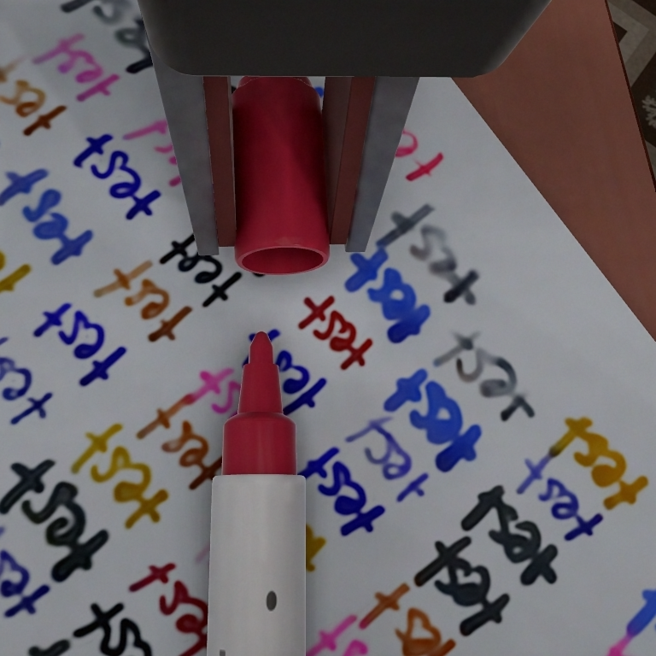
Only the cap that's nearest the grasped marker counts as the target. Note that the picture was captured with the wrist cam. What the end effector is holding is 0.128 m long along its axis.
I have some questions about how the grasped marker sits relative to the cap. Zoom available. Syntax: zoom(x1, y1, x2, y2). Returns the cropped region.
zoom(120, 190, 430, 500)
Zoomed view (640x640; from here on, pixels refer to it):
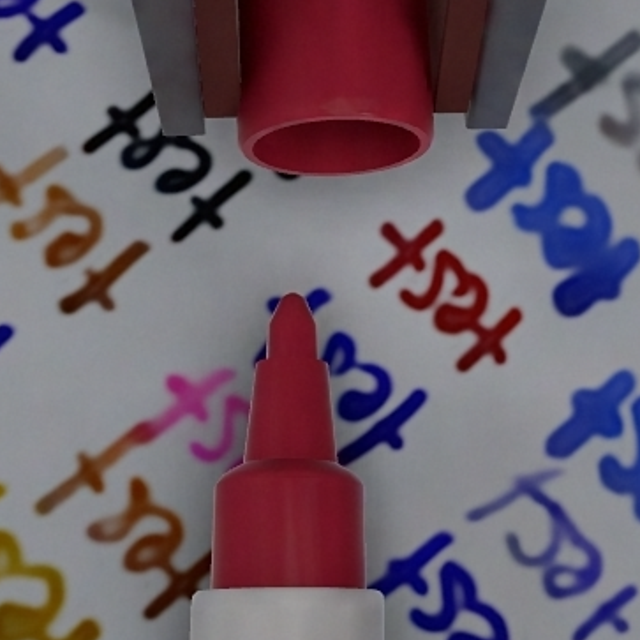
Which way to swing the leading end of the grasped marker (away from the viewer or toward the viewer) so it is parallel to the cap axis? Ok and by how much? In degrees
1° toward
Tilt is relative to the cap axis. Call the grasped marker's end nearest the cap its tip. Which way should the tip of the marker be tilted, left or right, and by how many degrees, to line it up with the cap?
Left, 3 degrees
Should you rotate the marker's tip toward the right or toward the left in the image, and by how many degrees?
Toward the left, 3°
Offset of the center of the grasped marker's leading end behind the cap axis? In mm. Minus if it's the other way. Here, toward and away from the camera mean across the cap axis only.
+14
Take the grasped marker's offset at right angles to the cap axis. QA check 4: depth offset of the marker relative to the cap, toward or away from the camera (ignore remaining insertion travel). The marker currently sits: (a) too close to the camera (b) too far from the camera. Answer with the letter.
b
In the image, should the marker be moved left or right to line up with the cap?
Right
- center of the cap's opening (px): [336, 147]
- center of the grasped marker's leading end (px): [293, 290]
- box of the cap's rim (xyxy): [252, 119, 420, 173]
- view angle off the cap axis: 71°
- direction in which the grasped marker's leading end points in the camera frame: [-0.01, -0.97, 0.24]
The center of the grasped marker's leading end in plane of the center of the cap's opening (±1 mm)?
no
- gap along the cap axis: 9 mm
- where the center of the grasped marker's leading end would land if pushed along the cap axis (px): [289, 198]
